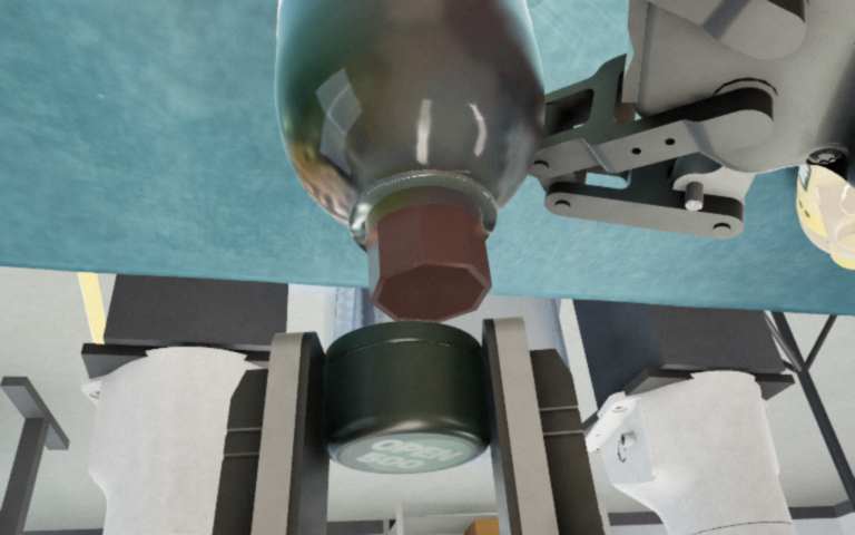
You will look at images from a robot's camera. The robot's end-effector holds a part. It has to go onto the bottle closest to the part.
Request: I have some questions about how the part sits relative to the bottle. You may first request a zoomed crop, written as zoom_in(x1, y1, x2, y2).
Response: zoom_in(180, 195, 520, 535)
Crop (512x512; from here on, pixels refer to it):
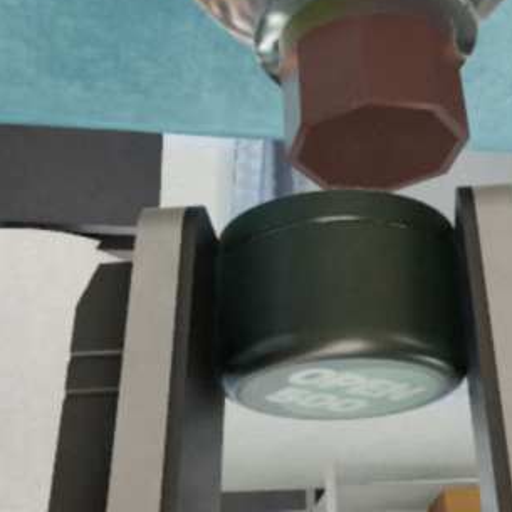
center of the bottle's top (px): (376, 149)
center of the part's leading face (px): (337, 241)
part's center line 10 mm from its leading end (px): (340, 318)
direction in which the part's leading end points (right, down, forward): [-0.05, -0.85, 0.52]
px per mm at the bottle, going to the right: 7.5
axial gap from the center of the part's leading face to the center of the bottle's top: 13.0 mm
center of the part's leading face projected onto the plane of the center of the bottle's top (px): (331, 153)
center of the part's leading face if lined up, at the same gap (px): (385, 237)
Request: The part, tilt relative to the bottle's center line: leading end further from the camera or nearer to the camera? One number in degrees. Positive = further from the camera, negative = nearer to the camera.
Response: -2
